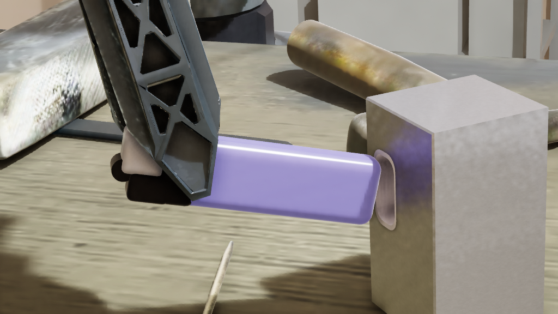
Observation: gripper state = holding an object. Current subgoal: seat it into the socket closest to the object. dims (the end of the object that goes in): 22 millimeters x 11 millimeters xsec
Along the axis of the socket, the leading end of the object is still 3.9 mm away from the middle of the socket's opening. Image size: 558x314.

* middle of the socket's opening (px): (384, 190)
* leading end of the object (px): (375, 191)
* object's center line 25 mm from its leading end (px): (298, 181)
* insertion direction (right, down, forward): [0.90, -0.20, 0.39]
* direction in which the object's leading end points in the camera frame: [0.97, 0.12, 0.21]
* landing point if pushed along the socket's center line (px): (385, 188)
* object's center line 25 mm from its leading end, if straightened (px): (304, 208)
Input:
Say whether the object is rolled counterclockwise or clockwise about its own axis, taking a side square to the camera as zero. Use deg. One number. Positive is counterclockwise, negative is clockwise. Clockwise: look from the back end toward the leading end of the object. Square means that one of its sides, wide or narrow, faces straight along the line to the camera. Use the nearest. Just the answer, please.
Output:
-15.6
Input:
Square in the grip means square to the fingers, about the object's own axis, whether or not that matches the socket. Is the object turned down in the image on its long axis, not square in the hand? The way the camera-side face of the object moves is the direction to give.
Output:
yes
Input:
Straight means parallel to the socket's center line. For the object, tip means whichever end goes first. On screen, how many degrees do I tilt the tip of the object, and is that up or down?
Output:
19.6°, up
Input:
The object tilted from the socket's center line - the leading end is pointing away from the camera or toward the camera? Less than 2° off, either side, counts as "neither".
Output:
toward
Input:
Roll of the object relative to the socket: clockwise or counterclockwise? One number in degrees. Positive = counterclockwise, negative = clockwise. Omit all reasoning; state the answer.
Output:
2.4
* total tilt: 21.4°
